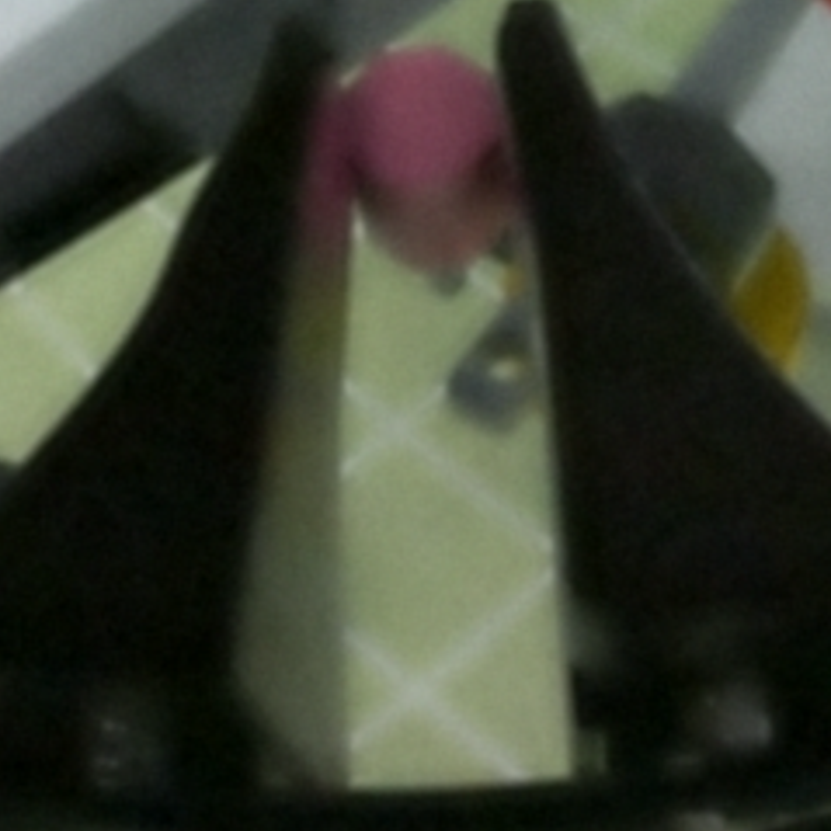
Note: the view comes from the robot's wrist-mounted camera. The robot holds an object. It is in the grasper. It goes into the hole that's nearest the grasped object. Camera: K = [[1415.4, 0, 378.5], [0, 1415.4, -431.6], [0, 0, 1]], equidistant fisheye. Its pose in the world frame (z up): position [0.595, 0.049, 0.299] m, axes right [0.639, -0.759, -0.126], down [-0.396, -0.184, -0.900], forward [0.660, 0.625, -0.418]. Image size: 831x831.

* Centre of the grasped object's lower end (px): [449, 291]
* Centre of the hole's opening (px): [506, 354]
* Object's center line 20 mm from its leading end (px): [438, 229]
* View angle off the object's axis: 21°
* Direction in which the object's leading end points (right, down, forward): [0.10, 0.77, 0.63]
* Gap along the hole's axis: 2.7 mm
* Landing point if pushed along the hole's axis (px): [451, 304]
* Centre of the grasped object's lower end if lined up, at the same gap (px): [504, 343]
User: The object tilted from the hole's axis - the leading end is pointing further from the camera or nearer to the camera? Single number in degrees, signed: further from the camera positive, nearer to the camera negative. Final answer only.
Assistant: 15
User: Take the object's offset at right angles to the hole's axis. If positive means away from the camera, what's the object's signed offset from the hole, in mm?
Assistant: +8.9 mm
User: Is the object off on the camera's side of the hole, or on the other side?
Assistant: the other side
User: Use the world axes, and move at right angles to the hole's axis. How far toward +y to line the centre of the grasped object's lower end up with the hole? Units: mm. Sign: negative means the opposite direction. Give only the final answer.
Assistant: -10.2
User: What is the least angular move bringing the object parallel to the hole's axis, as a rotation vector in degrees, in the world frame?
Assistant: [-10, 10, 0]
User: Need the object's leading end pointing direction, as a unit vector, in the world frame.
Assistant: [0.18, 0.18, -0.97]
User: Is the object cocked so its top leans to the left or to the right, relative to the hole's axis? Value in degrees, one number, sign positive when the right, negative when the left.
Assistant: 0
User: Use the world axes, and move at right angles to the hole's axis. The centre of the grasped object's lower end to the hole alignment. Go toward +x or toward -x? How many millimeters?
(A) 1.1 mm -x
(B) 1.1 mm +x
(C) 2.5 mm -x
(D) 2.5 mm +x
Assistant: C
